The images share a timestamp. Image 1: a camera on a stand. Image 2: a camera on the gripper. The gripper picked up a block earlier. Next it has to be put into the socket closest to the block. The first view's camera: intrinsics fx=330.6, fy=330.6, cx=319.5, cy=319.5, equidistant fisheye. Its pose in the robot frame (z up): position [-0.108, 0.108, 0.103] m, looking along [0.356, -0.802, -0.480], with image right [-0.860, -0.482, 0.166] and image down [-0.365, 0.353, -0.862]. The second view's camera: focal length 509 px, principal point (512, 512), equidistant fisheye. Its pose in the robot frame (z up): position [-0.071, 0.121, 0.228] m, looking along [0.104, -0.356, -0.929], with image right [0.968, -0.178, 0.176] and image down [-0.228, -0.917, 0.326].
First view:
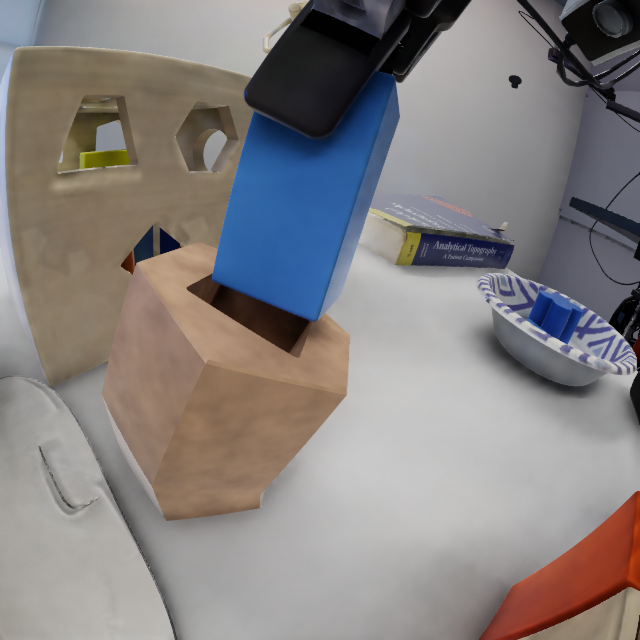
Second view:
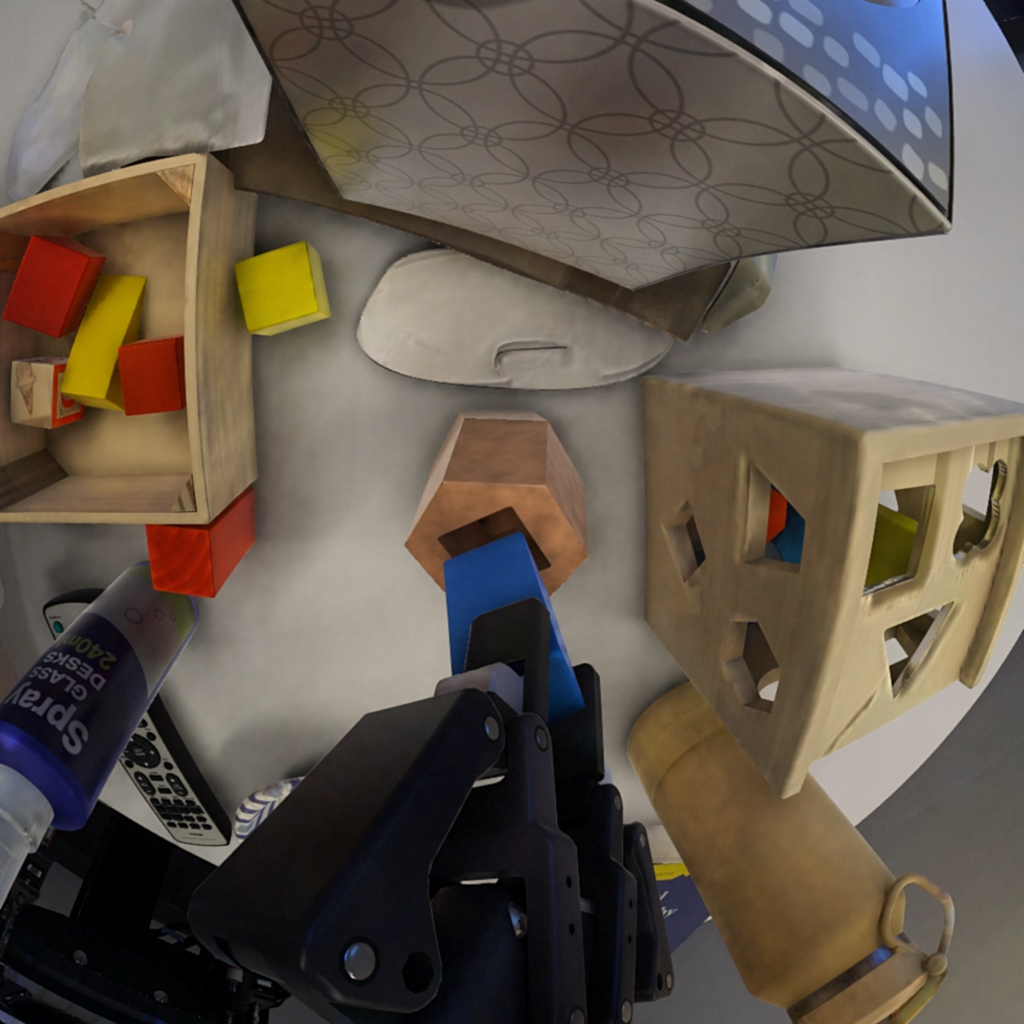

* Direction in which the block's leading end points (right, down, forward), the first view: [-0.30, 0.88, 0.36]
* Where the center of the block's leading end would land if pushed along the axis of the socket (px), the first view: (274, 301)
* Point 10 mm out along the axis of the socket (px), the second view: (491, 571)
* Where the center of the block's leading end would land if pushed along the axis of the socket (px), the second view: (497, 567)
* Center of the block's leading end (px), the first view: (281, 289)
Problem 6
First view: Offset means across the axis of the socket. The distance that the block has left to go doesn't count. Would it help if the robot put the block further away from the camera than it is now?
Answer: No
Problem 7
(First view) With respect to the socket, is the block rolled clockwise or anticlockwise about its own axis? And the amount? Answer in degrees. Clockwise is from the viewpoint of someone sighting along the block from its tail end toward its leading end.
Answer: Clockwise, 9.7 degrees
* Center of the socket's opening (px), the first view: (258, 303)
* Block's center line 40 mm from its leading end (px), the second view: (511, 653)
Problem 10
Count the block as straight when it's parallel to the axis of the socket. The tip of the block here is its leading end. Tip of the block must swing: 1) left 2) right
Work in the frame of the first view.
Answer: 1
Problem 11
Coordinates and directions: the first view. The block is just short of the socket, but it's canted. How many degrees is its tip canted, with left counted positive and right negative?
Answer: -14.3°
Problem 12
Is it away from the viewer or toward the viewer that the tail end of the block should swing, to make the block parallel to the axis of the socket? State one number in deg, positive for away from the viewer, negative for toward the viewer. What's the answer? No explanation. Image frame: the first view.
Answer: -1.1
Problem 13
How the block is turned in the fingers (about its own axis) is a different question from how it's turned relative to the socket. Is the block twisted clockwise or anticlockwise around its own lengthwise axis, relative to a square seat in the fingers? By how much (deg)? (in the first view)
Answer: Clockwise, 10.5 degrees
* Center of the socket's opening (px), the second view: (494, 552)
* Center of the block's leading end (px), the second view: (496, 576)
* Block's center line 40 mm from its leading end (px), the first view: (324, 151)
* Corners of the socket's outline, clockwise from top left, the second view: (435, 537), (511, 505), (552, 566), (480, 592)
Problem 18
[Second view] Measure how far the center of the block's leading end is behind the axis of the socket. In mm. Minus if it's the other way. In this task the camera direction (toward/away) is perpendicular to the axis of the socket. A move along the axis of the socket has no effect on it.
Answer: 7
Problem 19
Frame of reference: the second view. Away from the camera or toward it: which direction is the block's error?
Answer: Away from the camera.
